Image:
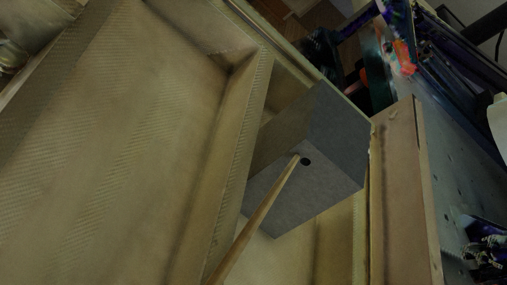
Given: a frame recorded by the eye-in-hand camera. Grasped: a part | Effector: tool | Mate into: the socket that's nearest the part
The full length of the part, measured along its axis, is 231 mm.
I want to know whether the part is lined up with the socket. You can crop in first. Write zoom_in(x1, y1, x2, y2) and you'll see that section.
zoom_in(250, 110, 350, 210)
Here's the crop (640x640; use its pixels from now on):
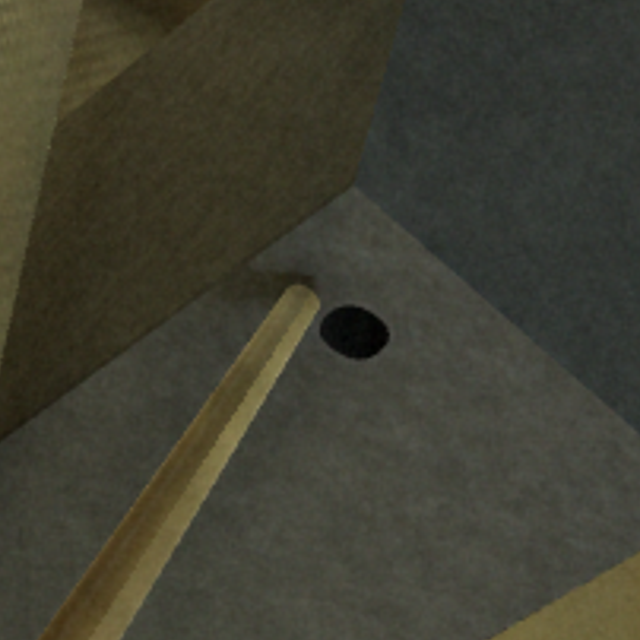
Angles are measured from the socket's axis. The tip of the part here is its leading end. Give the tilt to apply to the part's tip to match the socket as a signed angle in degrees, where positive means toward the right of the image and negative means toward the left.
-12°
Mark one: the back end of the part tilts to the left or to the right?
left
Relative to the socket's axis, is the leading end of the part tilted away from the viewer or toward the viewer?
Toward
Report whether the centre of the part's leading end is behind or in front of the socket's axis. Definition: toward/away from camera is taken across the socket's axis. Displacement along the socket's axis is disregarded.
In front
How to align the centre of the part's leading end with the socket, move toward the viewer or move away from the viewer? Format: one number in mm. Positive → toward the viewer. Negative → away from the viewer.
-3
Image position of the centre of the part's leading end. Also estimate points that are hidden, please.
(302, 299)
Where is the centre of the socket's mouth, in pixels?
(354, 332)
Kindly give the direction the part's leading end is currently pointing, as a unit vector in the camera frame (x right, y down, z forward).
[0.46, -0.59, 0.67]
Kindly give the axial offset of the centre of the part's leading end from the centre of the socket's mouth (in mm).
1
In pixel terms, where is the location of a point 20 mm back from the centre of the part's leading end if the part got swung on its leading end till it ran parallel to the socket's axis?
(252, 474)
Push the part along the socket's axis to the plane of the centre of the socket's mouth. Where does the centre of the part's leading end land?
(305, 287)
